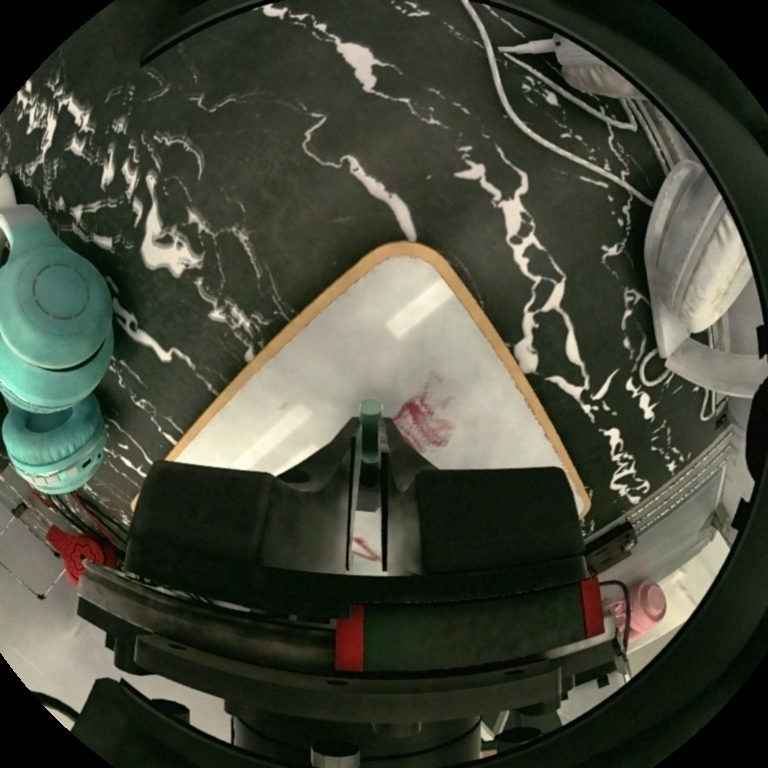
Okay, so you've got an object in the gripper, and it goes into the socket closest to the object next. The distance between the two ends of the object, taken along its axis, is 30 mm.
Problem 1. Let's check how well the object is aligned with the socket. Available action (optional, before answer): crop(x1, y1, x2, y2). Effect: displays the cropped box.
crop(300, 370, 430, 500)
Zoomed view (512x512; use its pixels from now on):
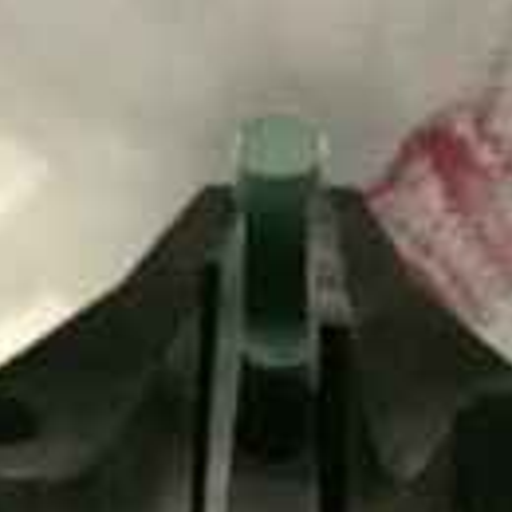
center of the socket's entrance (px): (272, 415)
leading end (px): (279, 334)
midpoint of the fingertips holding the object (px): (280, 164)
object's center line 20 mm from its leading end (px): (279, 210)
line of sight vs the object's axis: 46°
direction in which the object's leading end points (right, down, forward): [-0.02, 0.85, 0.52]
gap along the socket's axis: 20.9 mm
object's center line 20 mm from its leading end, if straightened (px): (291, 239)
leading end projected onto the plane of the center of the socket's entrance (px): (270, 415)
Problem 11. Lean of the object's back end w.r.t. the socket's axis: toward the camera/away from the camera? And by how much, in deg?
12° away
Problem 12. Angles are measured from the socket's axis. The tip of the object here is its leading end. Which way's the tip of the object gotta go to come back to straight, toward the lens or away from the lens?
Away
